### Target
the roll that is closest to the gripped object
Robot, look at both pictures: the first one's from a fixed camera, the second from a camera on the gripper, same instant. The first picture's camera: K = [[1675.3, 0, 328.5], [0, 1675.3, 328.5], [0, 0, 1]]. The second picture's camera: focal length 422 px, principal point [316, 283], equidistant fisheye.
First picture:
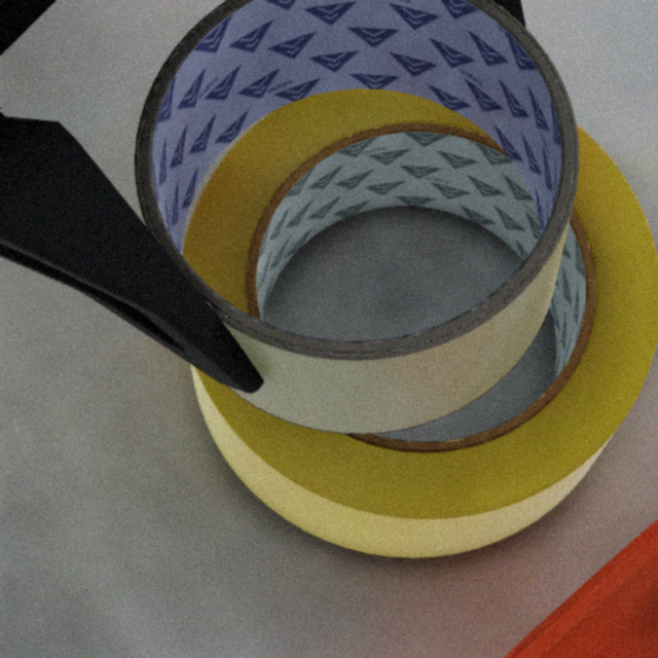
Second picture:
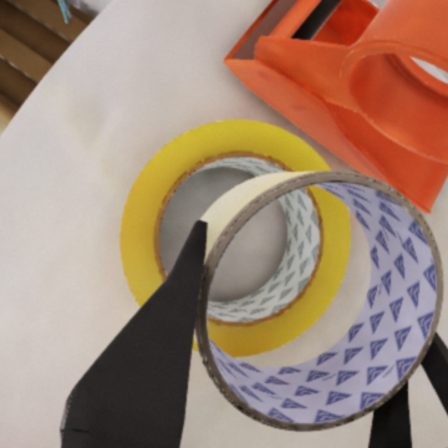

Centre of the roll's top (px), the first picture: [421, 281]
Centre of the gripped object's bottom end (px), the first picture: [361, 248]
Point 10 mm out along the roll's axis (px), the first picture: [424, 265]
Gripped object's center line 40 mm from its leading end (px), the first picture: [356, 162]
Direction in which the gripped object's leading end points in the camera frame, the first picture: [0.04, 0.36, 0.93]
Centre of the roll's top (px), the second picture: [243, 240]
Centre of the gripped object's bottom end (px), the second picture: [286, 278]
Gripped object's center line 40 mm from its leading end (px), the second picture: [328, 307]
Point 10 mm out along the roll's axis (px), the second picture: [248, 242]
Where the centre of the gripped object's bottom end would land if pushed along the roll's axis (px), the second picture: [262, 267]
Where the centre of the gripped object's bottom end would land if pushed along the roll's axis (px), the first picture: [355, 300]
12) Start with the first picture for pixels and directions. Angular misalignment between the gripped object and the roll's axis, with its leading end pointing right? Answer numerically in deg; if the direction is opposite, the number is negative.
3.8
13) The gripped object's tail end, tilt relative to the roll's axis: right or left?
Left
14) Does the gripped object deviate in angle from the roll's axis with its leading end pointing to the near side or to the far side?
Near side
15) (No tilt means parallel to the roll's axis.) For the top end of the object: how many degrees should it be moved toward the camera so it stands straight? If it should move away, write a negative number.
+1.8°
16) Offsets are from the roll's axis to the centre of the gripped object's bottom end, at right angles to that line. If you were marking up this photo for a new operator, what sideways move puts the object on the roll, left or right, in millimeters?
Right, 14.2 mm
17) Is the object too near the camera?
Yes
